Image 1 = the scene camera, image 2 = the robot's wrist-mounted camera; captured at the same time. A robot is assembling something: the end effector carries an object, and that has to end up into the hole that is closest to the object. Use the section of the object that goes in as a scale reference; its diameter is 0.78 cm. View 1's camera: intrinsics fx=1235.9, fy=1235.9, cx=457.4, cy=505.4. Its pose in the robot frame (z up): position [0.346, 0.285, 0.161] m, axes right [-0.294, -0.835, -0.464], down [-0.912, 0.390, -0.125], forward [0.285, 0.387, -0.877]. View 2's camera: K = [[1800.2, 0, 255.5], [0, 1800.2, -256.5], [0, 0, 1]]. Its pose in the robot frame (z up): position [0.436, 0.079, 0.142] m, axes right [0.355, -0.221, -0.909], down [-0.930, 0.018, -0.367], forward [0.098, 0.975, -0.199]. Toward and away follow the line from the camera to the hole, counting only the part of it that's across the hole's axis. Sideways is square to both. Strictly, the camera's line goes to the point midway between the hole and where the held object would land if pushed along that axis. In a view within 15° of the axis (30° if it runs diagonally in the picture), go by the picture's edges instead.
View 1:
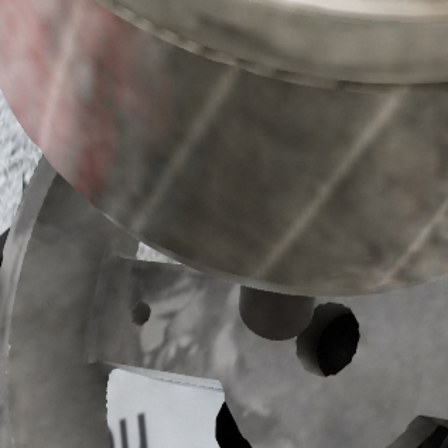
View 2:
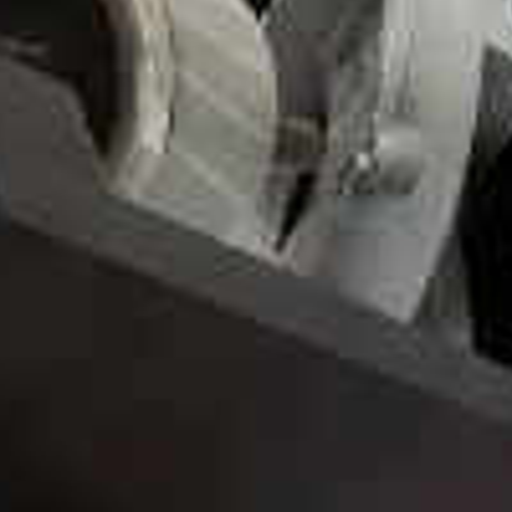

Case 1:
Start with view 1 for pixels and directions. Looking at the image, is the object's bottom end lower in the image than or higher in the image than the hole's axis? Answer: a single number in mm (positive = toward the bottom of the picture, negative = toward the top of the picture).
-0.9
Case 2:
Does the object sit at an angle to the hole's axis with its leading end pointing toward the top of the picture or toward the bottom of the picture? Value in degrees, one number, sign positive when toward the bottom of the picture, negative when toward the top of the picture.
28
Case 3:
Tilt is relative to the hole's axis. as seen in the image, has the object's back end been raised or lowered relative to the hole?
it's been raised.
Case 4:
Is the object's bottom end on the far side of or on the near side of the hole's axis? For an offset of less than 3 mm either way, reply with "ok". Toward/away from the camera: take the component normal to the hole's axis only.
ok
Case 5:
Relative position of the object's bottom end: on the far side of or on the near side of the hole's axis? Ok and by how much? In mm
Far side, 1.8 mm
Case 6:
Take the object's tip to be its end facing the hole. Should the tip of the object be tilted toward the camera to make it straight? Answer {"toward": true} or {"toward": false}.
{"toward": true}
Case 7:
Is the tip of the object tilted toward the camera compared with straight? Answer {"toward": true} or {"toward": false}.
{"toward": false}
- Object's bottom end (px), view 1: (276, 307)
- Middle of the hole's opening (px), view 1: (327, 339)
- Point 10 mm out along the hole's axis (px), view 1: (273, 315)
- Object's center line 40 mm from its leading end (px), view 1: (309, 50)
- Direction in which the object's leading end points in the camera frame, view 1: [-0.20, 0.34, 0.92]
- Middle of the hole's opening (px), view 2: (347, 177)
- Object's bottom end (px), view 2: (303, 148)
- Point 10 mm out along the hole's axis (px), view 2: (287, 156)
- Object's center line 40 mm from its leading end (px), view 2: (145, 118)
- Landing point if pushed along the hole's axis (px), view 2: (350, 165)
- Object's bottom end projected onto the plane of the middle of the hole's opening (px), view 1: (318, 326)
